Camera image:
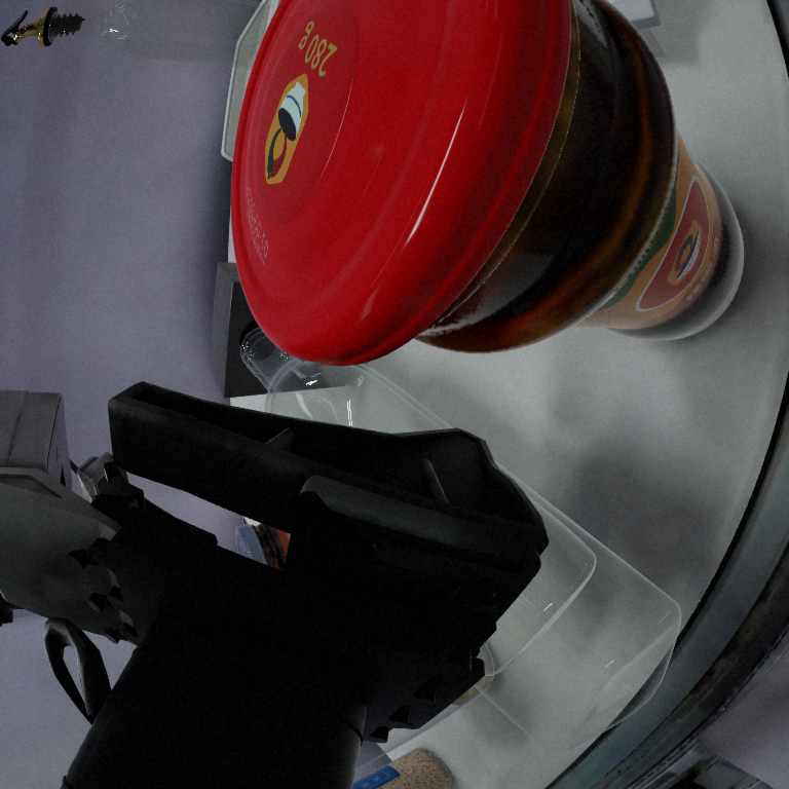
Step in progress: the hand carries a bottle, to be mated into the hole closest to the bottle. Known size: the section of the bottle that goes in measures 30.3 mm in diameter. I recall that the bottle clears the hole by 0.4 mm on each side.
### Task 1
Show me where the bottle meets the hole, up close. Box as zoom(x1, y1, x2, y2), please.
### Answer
zoom(180, 300, 370, 490)
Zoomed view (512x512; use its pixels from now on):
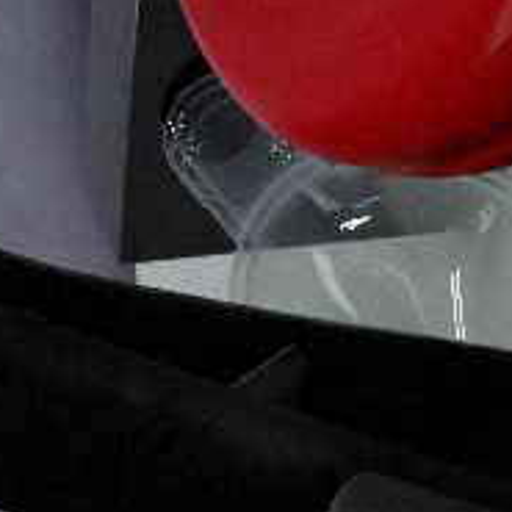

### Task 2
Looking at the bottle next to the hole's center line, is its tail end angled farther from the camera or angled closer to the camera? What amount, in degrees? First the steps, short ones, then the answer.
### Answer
Leading end at (216, 125)
50 mm back along its center line: (312, 225)
If it were straight, that would be at (288, 229)
The difference has a component of 11.9 px farther from the camera
At about 3.79 px/mm, that's 11.9 / 3.79 = 3.1 mm
Its tail end leans asin(3.1 / 50) = 4° that way, so its leading end points closer to the camera
Final answer: 4° farther

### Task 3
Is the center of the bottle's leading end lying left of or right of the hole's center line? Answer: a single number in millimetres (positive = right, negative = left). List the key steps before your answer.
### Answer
Leading end at (216, 125), hole at (221, 105)
Gap along the axis ≈ 5.8 mm
Pushed straight in, it lands at (209, 115)
Its miss has a component of 15.0 px left
Scale that way ≈ 4.06 px/mm
Offset = 15.0 / 4.06 = 3.7 mm
Final answer: -3.7

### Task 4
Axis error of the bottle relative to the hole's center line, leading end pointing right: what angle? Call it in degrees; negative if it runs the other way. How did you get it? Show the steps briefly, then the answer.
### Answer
Leading end at (216, 125)
50 mm back along its center line: (312, 225)
If it were straight, that would be at (288, 229)
The difference has a component of 21.8 px right
At about 4.82 px/mm, that's 21.8 / 4.82 = 4.5 mm
Its tail end leans asin(4.5 / 50) = 5° that way, so its leading end points left
Final answer: -5

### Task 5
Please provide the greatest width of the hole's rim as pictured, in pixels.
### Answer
126

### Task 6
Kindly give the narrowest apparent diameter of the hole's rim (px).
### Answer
107

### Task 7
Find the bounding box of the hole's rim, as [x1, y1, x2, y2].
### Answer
[161, 46, 279, 161]

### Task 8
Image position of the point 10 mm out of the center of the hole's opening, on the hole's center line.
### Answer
(233, 122)
